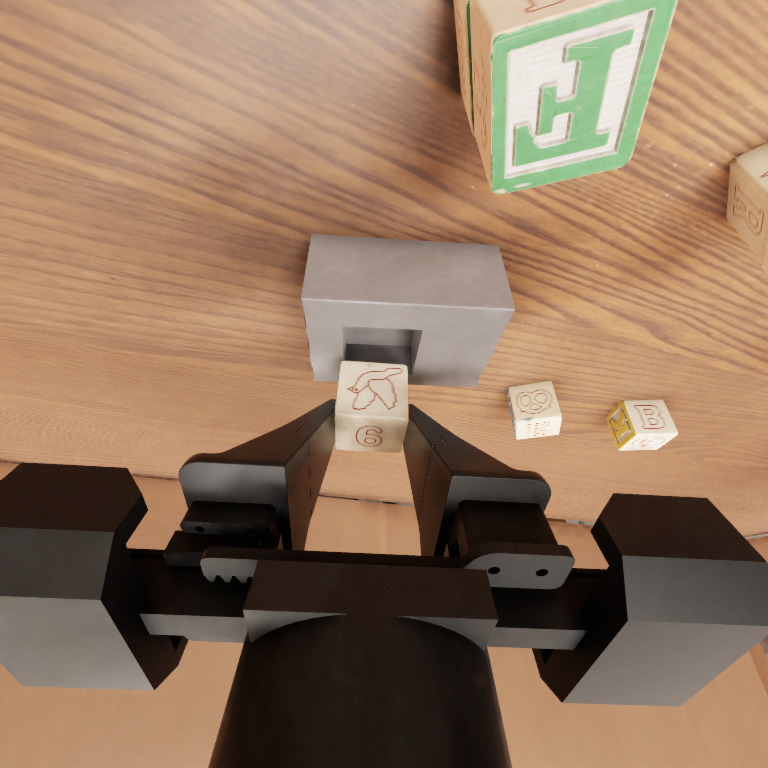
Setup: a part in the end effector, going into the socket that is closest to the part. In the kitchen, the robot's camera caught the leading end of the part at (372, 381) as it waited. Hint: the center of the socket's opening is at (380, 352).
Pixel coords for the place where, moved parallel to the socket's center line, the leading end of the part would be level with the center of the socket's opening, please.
(372, 368)
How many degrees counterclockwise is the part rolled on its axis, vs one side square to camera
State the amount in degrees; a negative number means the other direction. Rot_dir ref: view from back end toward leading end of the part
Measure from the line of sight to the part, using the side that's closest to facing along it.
-1
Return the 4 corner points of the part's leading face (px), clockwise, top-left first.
(340, 358), (407, 363), (400, 401), (341, 397)
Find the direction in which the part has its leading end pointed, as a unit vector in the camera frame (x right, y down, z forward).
[0.02, -0.79, 0.61]
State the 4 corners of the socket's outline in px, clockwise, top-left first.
(342, 326), (422, 330), (412, 374), (343, 371)
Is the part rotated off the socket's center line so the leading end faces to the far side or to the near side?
Far side
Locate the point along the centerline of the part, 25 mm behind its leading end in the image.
(370, 426)
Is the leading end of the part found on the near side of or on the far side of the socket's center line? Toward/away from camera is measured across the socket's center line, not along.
Far side
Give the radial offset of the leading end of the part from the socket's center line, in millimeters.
13.7 mm
